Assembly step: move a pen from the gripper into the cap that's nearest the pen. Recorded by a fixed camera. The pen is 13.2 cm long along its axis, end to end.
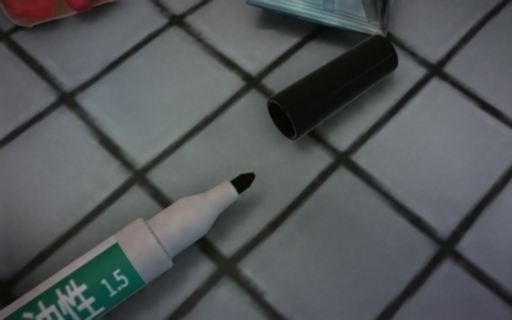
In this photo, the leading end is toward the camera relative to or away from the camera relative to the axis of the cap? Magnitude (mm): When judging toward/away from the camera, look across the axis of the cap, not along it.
5.5 mm toward

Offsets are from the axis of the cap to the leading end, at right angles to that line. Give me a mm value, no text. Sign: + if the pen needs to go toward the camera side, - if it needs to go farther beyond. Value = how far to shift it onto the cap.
-5.5

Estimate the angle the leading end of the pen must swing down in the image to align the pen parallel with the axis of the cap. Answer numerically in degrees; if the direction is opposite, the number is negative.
0

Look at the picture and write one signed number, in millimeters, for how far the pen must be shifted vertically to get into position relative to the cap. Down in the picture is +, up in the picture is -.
-8.6 mm

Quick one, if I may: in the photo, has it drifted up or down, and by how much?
Down, 8.6 mm

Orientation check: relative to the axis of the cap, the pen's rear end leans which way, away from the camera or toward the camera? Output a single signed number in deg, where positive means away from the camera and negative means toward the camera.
1

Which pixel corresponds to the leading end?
(254, 174)

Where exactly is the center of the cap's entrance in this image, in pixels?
(281, 120)

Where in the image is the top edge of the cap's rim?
(270, 103)

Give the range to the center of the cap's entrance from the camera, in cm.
15.1 cm

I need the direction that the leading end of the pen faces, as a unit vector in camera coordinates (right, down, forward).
[0.80, -0.54, 0.25]

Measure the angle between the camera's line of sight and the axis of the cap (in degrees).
69

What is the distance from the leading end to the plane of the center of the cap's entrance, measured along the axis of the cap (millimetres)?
17.6

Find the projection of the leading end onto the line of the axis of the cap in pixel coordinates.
(233, 151)

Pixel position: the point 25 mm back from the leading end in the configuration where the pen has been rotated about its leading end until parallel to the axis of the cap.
(177, 226)

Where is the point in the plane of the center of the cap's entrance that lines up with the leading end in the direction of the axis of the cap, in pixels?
(303, 140)
